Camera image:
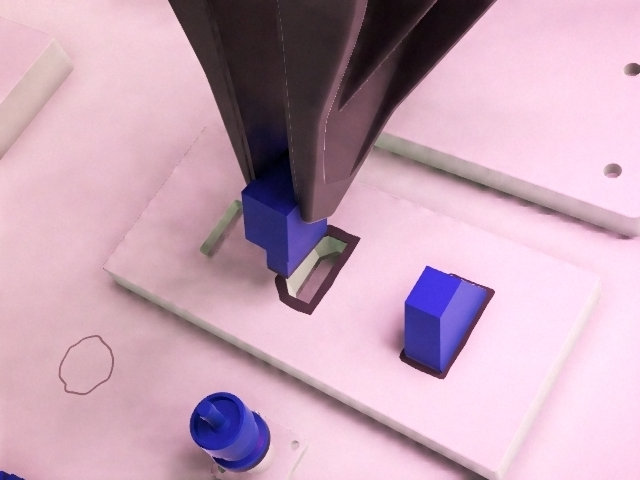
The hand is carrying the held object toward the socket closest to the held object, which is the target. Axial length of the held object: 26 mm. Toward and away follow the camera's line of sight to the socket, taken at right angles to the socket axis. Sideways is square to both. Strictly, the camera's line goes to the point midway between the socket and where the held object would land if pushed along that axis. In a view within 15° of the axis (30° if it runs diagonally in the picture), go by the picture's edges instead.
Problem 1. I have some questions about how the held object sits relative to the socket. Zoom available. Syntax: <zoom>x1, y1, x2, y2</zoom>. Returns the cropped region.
<zoom>210, 170, 380, 340</zoom>
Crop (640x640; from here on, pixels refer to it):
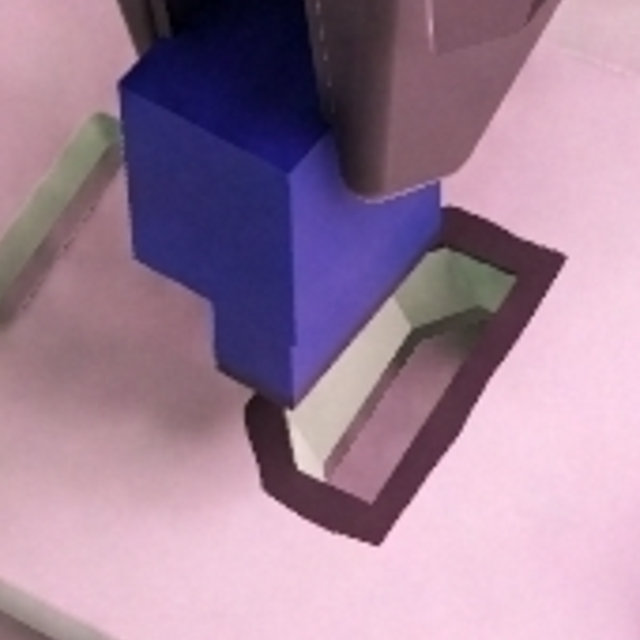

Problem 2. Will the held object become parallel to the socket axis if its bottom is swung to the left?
No

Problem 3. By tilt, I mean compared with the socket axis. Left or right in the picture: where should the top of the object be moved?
Left

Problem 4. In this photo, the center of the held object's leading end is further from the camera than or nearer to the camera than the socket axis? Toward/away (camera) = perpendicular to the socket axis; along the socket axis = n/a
Further
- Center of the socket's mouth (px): [387, 361]
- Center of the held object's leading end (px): [317, 295]
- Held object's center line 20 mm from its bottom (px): [311, 86]
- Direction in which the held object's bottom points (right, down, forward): [-0.01, 0.62, 0.79]
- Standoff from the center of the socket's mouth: 0.78 cm
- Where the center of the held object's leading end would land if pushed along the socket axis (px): [353, 354]
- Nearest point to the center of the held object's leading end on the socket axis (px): [351, 302]
